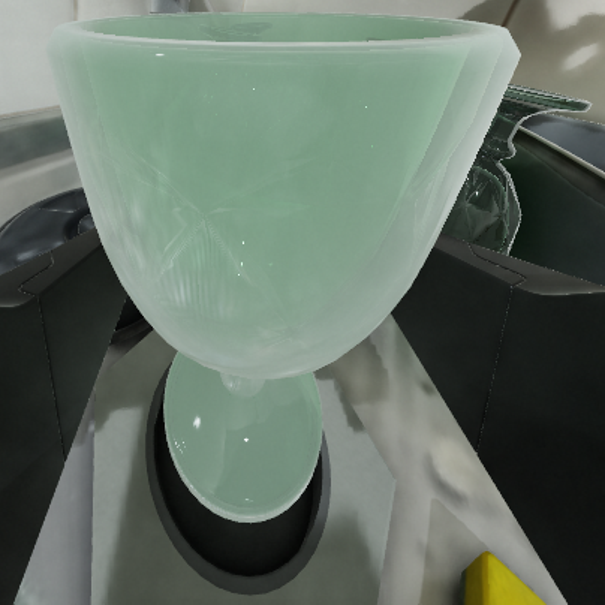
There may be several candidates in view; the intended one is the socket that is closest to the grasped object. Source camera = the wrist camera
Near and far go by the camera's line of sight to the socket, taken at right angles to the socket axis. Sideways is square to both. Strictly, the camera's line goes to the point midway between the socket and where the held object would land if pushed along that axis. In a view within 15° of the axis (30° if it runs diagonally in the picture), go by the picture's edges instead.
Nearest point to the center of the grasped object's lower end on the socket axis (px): (241, 417)

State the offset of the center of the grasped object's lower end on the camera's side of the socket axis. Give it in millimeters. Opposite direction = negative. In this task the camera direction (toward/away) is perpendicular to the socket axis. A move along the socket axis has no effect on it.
-6

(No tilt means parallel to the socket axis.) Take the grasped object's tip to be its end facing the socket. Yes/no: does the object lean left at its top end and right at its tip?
yes

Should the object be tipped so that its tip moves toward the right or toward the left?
Its tip should move toward the left.
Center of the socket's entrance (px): (238, 426)
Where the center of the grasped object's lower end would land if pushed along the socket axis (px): (238, 406)
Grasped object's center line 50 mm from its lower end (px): (245, 322)
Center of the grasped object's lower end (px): (241, 397)

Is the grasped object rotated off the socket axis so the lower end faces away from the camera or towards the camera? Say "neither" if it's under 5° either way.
Away

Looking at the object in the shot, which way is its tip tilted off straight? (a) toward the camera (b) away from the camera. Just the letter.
b
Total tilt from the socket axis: 10°
